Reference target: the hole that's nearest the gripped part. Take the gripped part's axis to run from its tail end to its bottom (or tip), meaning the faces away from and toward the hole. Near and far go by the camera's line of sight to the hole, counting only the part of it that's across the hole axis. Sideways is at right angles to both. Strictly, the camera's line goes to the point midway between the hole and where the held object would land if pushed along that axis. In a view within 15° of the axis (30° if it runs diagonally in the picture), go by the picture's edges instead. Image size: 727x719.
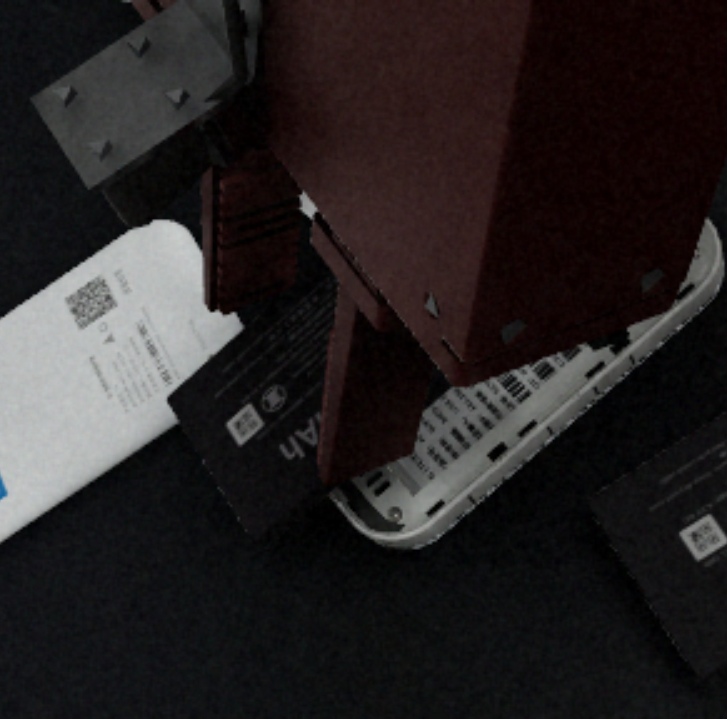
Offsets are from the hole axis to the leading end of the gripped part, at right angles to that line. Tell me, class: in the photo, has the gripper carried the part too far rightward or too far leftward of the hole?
It has carried it too far leftward.
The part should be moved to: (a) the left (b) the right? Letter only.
b
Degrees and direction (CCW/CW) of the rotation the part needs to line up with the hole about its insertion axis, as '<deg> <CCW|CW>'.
5 CCW
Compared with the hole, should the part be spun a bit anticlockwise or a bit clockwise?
anticlockwise
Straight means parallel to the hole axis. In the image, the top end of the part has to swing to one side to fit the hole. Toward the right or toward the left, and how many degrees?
Toward the right, 7°
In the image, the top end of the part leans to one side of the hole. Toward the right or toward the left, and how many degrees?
Toward the left, 7°
